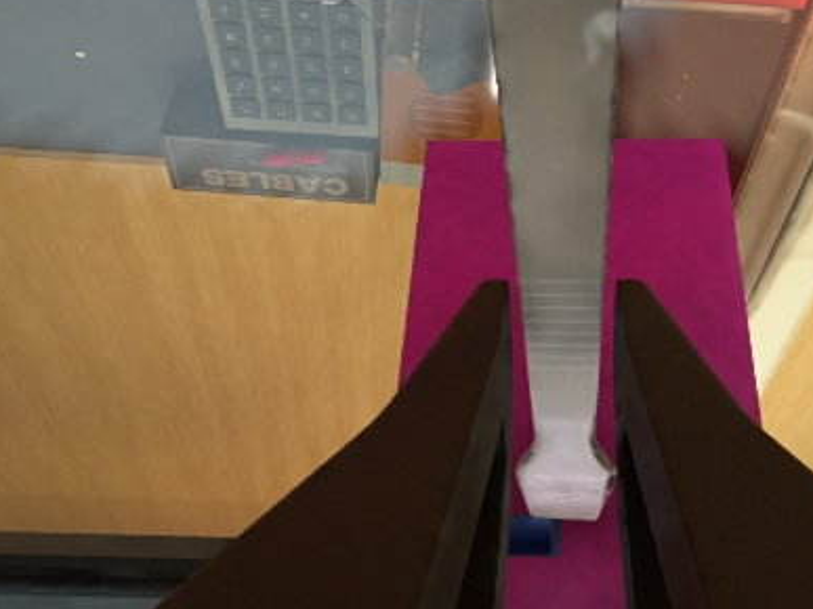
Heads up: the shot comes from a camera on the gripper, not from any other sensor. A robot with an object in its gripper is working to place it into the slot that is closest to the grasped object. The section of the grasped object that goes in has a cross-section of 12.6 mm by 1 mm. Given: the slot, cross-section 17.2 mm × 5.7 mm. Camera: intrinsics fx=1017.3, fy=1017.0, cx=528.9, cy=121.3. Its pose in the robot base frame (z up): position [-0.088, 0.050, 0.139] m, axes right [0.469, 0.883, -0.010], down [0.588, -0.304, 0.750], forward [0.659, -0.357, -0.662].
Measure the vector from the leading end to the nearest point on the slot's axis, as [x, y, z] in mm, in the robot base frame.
[-4.7, -9.7, -0.2]
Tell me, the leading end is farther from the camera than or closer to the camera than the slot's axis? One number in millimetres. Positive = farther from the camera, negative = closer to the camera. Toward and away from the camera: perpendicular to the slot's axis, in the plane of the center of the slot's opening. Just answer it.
-1.4
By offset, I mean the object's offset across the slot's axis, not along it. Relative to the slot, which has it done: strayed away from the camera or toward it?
toward
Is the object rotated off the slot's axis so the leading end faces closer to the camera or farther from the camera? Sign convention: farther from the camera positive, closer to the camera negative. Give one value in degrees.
-1
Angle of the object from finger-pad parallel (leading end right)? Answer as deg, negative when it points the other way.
0
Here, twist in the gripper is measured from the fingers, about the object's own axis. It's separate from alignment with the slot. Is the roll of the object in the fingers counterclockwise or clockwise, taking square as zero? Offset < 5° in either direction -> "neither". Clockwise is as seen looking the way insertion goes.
neither
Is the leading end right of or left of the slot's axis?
Right
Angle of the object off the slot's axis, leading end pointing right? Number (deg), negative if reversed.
0
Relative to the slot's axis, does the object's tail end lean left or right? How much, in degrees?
0°
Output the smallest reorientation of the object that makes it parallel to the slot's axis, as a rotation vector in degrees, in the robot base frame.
[0, 1, 0]
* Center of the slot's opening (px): (497, 534)
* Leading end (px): (565, 517)
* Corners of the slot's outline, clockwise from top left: (444, 516), (552, 517), (551, 554), (441, 552)
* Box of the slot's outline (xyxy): [441, 516, 552, 554]
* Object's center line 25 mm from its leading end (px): (563, 445)
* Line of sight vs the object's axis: 21°
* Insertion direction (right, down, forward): [0.04, 0.66, 0.75]
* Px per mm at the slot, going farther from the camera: 6.5
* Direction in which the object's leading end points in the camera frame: [0.04, 0.67, 0.74]
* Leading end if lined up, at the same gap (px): (494, 516)
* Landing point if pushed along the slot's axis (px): (565, 536)
